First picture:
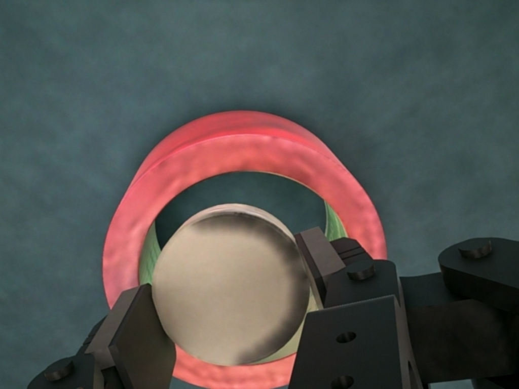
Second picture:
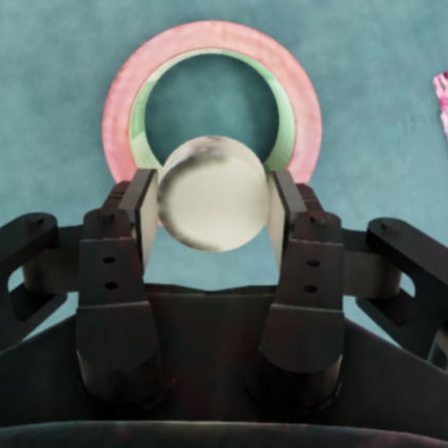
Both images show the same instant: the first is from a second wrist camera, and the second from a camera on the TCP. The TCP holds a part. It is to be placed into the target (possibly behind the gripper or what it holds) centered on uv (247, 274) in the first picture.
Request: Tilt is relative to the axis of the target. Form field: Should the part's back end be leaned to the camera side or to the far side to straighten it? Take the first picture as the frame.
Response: The back end should be leaned 12.8° to the far side.
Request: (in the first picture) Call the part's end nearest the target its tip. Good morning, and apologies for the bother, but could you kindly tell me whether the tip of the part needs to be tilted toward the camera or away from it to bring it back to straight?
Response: Toward
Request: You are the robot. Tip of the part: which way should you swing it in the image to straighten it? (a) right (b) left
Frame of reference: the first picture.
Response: b
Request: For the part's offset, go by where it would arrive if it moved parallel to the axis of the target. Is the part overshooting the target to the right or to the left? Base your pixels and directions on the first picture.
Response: left
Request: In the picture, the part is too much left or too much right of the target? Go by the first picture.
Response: Too much left
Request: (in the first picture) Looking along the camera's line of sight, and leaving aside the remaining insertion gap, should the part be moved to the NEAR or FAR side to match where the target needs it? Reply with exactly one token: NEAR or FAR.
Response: FAR
